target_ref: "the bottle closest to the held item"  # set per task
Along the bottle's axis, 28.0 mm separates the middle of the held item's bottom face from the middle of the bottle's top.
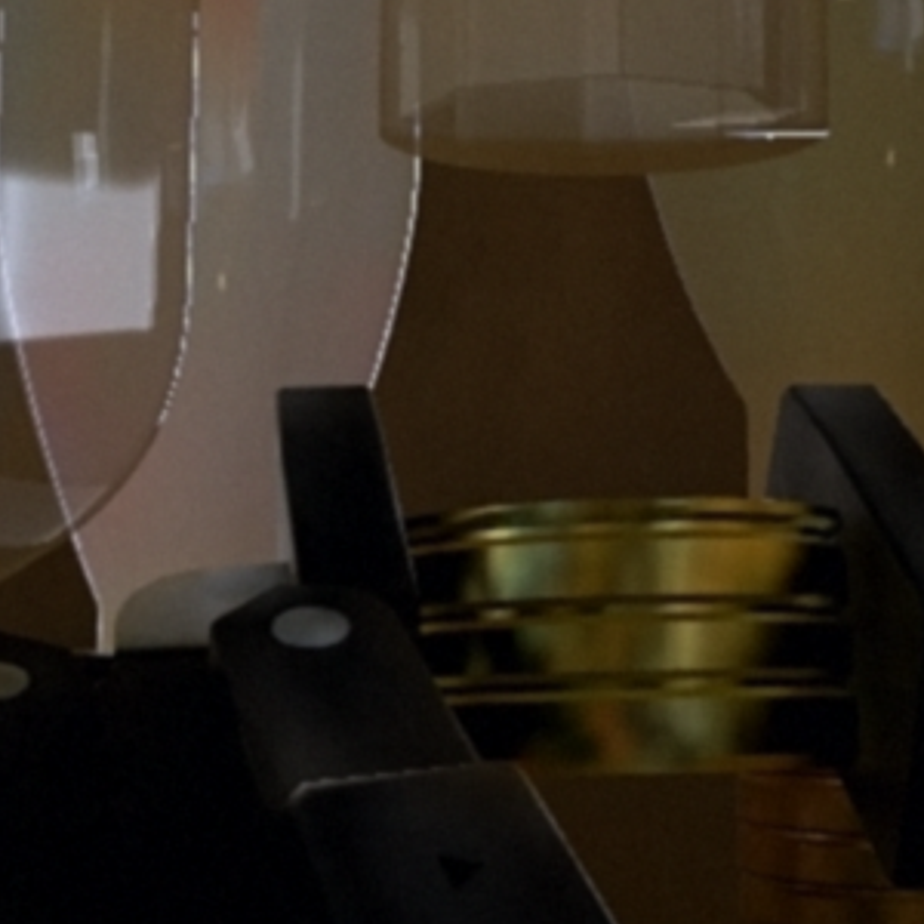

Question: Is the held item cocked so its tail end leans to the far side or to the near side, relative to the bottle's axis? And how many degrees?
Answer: Near side, 4 deg
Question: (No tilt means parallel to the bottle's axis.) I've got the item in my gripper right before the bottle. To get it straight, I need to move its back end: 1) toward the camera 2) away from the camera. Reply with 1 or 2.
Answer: 2
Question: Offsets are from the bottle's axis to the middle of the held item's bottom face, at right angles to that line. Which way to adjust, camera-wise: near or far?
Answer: Near.
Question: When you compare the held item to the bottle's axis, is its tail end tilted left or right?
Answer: Right
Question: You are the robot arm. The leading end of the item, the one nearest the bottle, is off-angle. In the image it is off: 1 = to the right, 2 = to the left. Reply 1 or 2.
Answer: 2
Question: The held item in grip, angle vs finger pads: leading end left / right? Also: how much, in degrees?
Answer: Left, 1 deg
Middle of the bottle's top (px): [599, 134]
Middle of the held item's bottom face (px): [600, 523]
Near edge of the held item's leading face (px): [599, 497]
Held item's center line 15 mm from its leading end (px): [612, 732]
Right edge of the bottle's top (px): [829, 132]
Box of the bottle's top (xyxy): [377, 84, 827, 175]
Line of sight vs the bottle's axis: 78 deg
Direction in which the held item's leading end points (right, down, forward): [-0.02, -0.98, 0.22]
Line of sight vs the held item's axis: 84 deg
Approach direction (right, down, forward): [0.03, -0.99, 0.14]
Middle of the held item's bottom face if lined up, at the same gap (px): [598, 521]
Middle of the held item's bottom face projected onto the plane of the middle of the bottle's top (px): [601, 147]
